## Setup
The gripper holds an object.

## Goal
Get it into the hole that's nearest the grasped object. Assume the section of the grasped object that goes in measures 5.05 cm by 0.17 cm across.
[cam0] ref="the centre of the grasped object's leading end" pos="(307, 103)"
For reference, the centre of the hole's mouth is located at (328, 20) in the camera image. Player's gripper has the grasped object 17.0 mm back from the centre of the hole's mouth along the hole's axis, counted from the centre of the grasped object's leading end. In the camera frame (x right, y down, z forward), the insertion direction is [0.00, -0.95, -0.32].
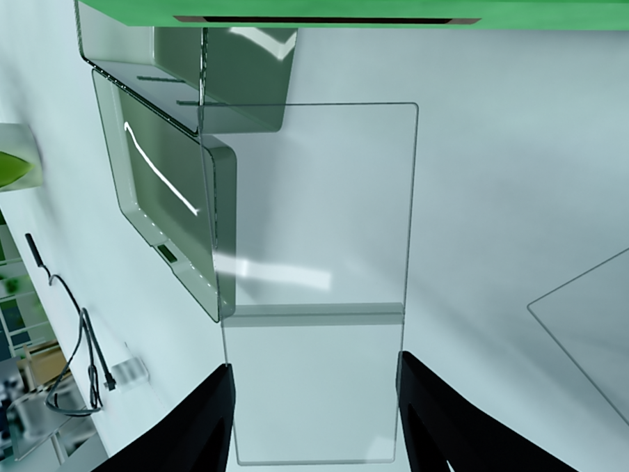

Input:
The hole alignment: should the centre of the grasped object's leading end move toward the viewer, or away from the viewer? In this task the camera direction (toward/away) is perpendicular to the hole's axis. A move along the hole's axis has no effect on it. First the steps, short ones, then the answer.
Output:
Leading end at (307, 103), hole at (328, 20)
Gap along the axis ≈ 17.0 mm
Pushed straight in, it lands at (306, 17)
Its miss has a component of 2.9 px toward the viewer
Scale that way ≈ 1.25 px/mm
Offset = 2.9 / 1.25 = 2.3 mm
Answer: Away

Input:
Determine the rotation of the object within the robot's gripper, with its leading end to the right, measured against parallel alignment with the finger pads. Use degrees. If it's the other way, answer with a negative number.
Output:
0

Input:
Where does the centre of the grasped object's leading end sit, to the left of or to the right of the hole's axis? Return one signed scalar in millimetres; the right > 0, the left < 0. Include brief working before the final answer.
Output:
Leading end at (307, 103), hole at (328, 20)
Gap along the axis ≈ 17.0 mm
Pushed straight in, it lands at (306, 17)
Its miss has a component of 21.3 px to the left
Scale that way ≈ 4.65 px/mm
Offset = 21.3 / 4.65 = 4.6 mm
Answer: -4.6
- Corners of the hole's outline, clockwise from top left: (203, 16), (453, 18), (446, 23), (208, 22)
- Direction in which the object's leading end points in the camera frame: [-0.01, -0.95, -0.32]
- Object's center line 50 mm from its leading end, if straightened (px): (309, 301)
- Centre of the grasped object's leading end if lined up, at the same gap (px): (327, 104)
